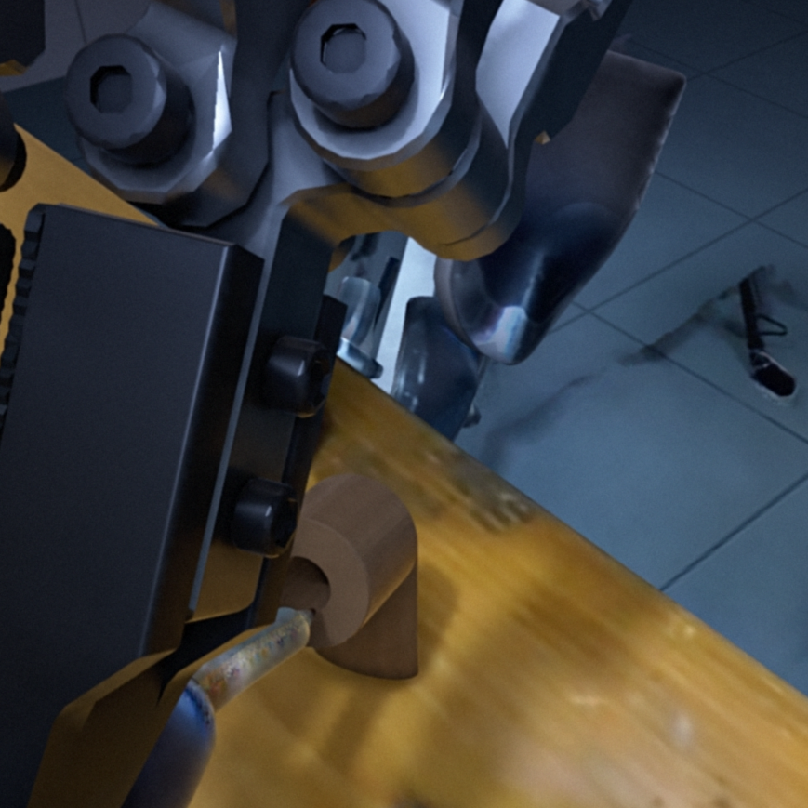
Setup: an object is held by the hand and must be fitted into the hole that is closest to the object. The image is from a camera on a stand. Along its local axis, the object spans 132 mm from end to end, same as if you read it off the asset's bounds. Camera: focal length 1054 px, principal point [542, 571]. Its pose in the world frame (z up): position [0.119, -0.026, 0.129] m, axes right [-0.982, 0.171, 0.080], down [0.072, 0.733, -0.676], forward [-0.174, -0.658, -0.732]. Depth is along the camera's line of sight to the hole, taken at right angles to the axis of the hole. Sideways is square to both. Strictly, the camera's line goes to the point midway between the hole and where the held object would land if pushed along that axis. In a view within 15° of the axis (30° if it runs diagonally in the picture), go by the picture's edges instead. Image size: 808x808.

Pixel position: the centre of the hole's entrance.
[302, 584]
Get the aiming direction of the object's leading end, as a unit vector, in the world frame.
[-0.37, -0.79, -0.48]
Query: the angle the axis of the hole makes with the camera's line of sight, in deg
36
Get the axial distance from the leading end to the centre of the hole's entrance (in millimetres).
2.2
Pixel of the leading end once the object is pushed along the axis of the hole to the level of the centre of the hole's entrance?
[319, 604]
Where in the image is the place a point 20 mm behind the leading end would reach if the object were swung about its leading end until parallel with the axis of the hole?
[248, 674]
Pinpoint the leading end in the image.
[313, 610]
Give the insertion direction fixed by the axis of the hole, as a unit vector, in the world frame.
[-0.42, -0.83, -0.37]
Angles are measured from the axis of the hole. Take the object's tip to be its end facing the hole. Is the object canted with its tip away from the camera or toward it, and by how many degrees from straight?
Tip away from the camera, 7°
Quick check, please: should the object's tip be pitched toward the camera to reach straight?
Yes
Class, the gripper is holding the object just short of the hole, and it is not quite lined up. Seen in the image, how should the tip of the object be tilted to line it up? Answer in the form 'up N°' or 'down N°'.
up 3°
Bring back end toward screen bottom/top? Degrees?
Toward screen bottom, 3°
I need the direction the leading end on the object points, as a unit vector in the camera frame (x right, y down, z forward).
[0.19, -0.28, 0.94]
